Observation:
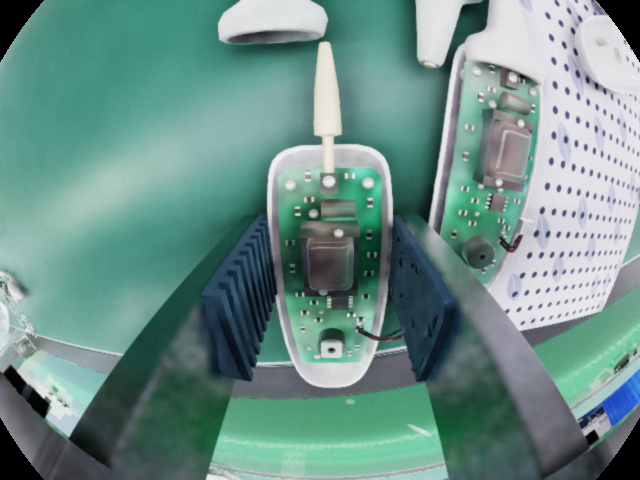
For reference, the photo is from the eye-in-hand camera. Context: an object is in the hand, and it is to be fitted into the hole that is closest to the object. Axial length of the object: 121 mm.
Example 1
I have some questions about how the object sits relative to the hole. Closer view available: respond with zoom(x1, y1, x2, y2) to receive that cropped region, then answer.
zoom(130, 0, 420, 290)
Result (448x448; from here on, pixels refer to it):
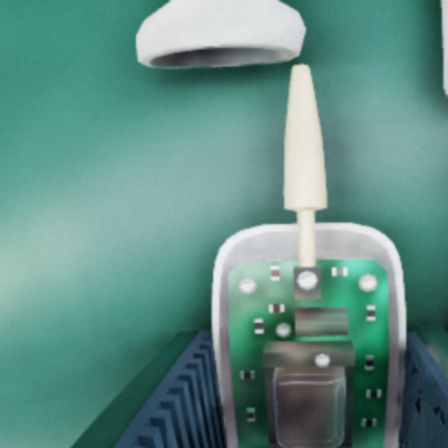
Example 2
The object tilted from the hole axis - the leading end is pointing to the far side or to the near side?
Far side
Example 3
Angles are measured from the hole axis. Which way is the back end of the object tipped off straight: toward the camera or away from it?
The back end is tipped toward the camera.
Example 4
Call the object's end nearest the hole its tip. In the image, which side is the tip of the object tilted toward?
Left
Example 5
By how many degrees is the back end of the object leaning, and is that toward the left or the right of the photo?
4°, toward the right.
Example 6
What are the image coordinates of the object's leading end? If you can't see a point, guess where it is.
[300, 67]
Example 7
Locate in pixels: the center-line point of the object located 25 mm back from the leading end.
[305, 211]
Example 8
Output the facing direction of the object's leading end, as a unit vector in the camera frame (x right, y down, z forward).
[-0.03, -0.93, -0.36]
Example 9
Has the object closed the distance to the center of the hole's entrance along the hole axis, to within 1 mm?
Yes
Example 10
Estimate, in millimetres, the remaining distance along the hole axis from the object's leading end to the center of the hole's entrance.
0.9 mm
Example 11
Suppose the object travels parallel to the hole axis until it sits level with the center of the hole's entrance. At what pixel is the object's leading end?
[300, 62]
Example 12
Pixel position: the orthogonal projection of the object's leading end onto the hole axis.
[215, 62]
